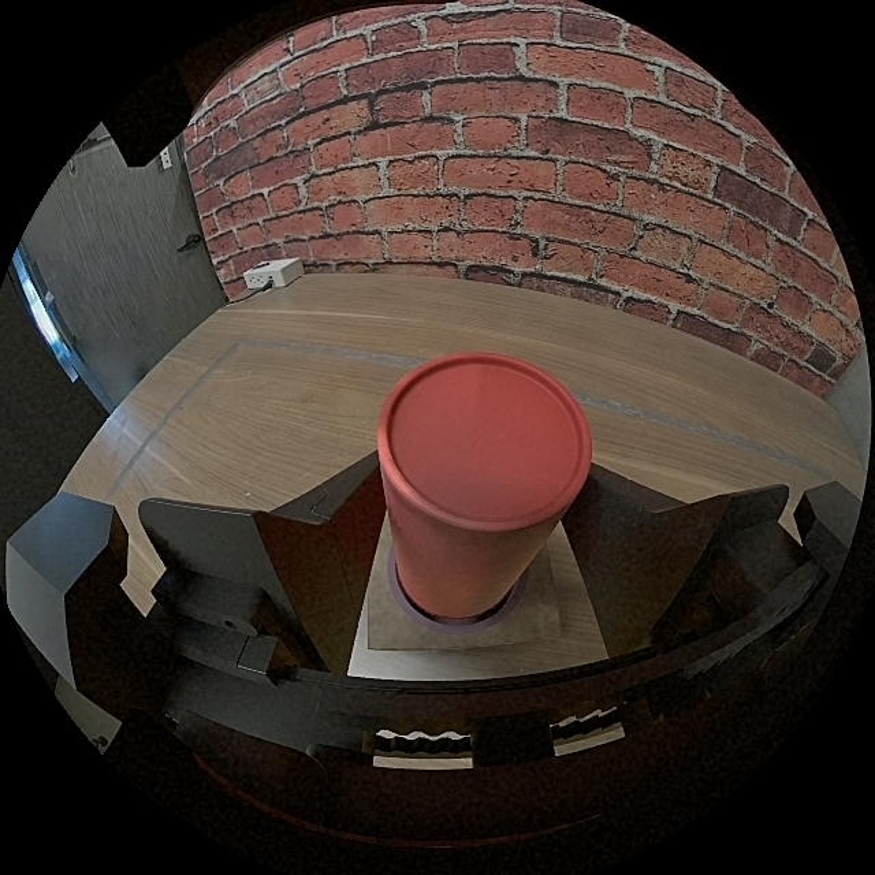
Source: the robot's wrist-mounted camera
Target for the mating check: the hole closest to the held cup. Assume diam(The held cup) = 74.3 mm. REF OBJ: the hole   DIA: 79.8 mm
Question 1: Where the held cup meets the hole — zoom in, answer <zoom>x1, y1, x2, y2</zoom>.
<zoom>260, 290, 690, 720</zoom>
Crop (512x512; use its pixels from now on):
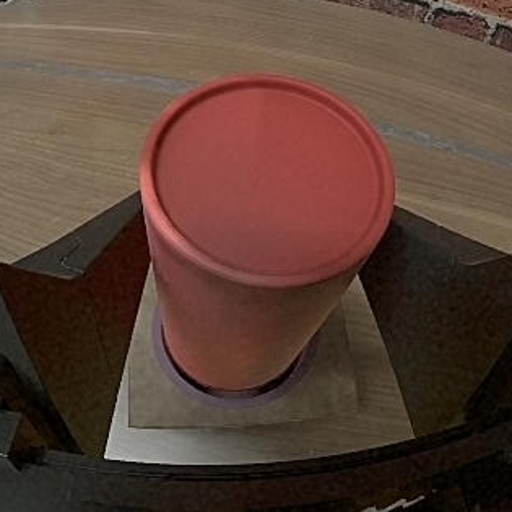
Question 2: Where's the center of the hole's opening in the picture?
(235, 326)
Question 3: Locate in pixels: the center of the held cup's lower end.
(234, 321)
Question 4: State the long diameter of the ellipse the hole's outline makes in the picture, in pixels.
148 px
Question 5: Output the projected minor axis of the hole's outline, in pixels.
139 px
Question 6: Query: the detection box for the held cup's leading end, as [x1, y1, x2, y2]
[162, 255, 305, 391]
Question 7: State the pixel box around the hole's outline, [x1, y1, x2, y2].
[161, 259, 309, 399]
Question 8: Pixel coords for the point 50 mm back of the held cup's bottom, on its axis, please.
(241, 293)
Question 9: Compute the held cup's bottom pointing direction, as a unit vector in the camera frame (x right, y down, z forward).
[0.00, 0.57, 0.82]
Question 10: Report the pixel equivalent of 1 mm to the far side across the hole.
1.8
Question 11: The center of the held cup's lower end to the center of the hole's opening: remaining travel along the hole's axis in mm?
Unclear at this size: roughly 0 to 11 mm. A closer look would settle it.
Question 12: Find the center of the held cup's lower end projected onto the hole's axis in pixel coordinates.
(236, 322)
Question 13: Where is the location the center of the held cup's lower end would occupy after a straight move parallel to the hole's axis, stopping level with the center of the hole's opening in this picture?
(234, 325)
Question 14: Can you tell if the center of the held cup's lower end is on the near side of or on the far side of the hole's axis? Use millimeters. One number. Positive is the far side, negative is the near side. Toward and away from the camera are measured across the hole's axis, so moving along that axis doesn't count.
1
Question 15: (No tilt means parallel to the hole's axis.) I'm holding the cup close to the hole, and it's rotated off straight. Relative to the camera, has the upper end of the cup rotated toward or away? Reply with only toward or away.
toward
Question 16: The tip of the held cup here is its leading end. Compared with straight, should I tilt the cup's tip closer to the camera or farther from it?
Closer to the camera.
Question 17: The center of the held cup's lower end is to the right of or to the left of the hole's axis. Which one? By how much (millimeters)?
Left, 1 mm
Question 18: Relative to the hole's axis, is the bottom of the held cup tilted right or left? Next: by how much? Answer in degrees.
Left, 2.7 degrees
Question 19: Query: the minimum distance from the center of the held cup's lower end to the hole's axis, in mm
1 mm
